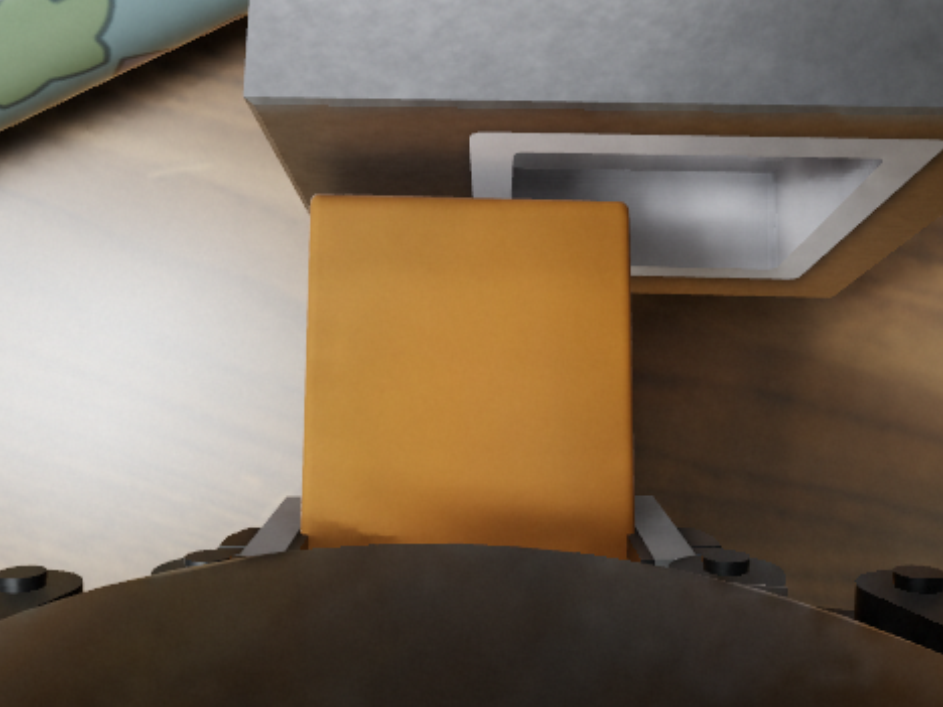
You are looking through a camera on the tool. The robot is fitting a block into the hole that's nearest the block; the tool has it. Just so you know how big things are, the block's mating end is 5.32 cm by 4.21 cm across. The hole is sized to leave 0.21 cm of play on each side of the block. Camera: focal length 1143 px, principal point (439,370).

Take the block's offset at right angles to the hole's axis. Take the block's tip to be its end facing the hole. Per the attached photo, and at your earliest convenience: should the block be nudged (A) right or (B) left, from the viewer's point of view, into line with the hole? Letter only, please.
A
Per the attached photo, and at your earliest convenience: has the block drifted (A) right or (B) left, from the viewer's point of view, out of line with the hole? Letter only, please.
B
